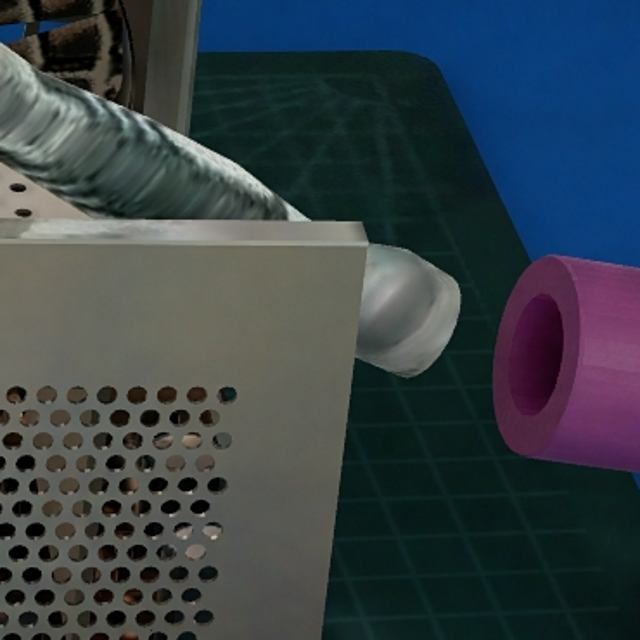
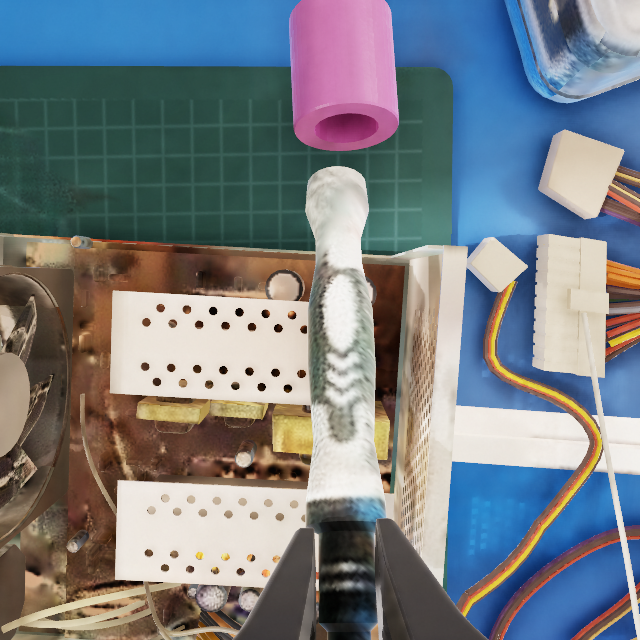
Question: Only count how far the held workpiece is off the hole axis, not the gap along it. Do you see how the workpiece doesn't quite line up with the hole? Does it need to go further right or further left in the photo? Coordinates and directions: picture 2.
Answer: It needs to go further right.
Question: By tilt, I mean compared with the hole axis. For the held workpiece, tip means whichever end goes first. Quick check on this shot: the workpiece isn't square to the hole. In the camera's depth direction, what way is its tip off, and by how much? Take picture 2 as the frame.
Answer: Away from the camera, 18°
